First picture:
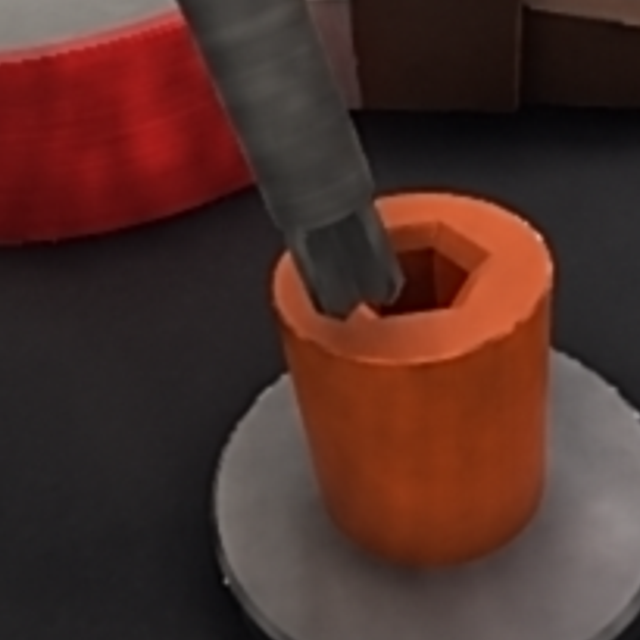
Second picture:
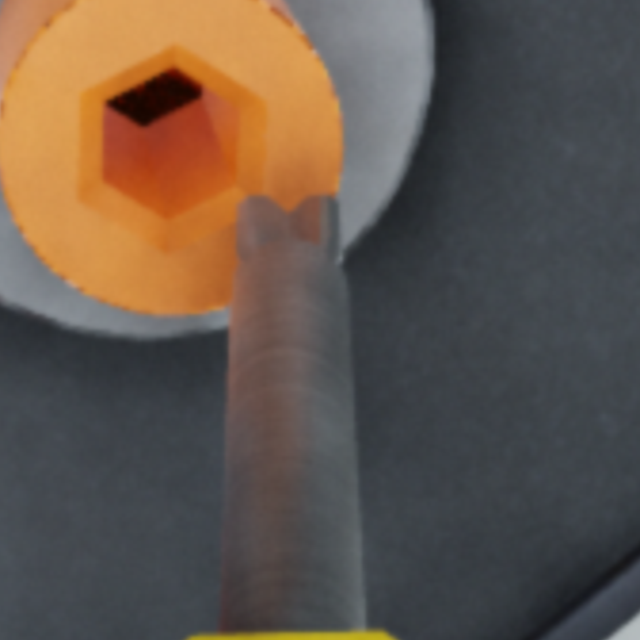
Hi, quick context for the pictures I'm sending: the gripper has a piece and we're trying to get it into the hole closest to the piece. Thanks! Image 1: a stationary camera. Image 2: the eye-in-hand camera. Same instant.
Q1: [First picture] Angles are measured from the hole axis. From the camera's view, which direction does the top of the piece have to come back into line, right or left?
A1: Right
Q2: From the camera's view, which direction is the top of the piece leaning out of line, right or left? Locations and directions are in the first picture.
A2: Left
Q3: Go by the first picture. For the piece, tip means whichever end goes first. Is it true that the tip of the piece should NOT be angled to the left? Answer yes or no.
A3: no
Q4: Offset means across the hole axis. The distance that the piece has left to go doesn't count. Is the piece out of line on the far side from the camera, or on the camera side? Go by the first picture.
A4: On the camera side, 9.3 mm.
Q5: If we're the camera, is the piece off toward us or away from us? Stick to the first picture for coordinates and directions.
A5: toward us
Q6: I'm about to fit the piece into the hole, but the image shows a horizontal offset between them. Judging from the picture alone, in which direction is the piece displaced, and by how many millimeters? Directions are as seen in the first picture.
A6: Left, 4.6 mm.
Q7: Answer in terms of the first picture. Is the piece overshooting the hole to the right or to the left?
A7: left
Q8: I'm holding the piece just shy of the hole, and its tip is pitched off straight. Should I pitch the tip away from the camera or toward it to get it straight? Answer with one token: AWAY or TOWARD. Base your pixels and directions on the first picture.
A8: AWAY
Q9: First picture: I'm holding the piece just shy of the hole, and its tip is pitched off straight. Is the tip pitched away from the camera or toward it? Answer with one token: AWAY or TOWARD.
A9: TOWARD
